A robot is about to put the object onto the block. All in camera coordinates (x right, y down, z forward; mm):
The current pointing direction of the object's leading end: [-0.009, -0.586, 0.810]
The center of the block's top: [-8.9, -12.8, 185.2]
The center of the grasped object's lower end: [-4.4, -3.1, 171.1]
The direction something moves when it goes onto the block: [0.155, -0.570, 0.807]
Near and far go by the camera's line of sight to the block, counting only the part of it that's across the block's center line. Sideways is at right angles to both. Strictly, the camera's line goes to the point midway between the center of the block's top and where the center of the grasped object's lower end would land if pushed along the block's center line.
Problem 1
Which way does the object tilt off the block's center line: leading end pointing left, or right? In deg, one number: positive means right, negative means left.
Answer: -9
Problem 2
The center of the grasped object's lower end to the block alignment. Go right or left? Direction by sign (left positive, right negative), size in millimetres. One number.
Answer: +6.7
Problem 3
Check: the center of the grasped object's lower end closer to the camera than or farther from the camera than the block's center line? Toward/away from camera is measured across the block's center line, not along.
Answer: Closer
